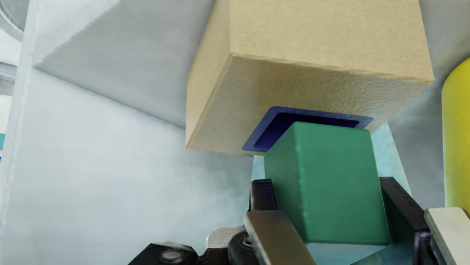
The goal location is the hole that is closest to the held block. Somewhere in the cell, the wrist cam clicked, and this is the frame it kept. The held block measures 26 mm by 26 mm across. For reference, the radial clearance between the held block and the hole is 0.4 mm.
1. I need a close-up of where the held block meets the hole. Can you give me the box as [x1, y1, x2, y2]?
[170, 5, 430, 265]
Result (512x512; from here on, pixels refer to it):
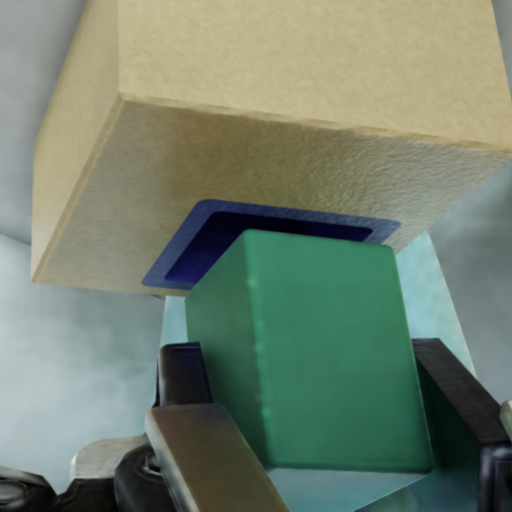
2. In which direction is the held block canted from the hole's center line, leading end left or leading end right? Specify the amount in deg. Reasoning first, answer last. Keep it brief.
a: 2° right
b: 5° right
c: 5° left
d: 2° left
Leading end at (284, 271)
30 mm back along its center line: (308, 453)
If it were straight, that would be at (300, 455)
The difference has a component of 8.1 px right
At about 6.78 px/mm, that's 8.1 / 6.78 = 1.2 mm
Its rear end leans asin(1.2 / 30) = 2° that way, so its leading end points left
So: d
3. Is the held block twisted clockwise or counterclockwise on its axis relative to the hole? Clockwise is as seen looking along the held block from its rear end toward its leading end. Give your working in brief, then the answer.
Across its leading end, its midline runs from (210, 263) to (355, 278)
Matched to the hole, that would run from (208, 265) to (357, 276)
So it's rolled about 3° clockwise
So: clockwise
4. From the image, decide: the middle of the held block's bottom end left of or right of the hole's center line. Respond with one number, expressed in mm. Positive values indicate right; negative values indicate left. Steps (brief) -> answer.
Leading end at (284, 271), hole at (264, 255)
Gap along the axis ≈ 3.1 mm
Pushed straight in, it lands at (283, 254)
Its miss has a component of 19.1 px right
Scale that way ≈ 6.18 px/mm
Offset = 19.1 / 6.18 = 3.1 mm
So: 3.1
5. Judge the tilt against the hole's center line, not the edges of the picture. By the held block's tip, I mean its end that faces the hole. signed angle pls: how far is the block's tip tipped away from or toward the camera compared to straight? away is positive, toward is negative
+2°
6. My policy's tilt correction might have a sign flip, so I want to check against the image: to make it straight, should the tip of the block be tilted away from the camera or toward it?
The tip should be tilted toward the camera.
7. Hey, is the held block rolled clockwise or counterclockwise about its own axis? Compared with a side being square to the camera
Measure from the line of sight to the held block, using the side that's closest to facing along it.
clockwise
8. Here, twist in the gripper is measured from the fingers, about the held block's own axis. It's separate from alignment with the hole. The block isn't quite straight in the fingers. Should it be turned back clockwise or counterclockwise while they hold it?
It should be turned back counterclockwise, 18 degrees.
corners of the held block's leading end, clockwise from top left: (244, 225), (397, 243), (318, 310), (180, 297)
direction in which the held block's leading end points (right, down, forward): [-0.05, -0.89, 0.45]
